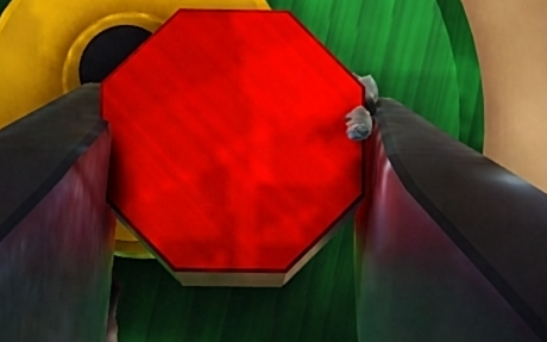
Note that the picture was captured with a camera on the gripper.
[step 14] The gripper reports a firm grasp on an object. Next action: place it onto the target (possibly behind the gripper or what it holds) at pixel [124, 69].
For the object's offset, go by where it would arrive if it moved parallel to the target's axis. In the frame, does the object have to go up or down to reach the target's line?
It has to go up in the frame.
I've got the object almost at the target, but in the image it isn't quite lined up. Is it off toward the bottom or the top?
bottom
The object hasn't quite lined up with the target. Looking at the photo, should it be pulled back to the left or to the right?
It should be pulled back to the left.
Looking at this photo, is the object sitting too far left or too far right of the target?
It's sitting too far right.
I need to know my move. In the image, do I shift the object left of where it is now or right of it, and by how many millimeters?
Left of it, 9 mm
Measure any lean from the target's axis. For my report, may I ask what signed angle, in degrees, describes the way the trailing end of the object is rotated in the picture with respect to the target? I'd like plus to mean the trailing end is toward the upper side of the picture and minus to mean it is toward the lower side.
+2°
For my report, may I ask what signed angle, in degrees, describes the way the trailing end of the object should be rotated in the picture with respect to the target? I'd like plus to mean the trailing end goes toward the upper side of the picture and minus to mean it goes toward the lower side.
-2°
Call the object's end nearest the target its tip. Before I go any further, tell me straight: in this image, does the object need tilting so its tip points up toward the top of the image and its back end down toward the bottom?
Yes
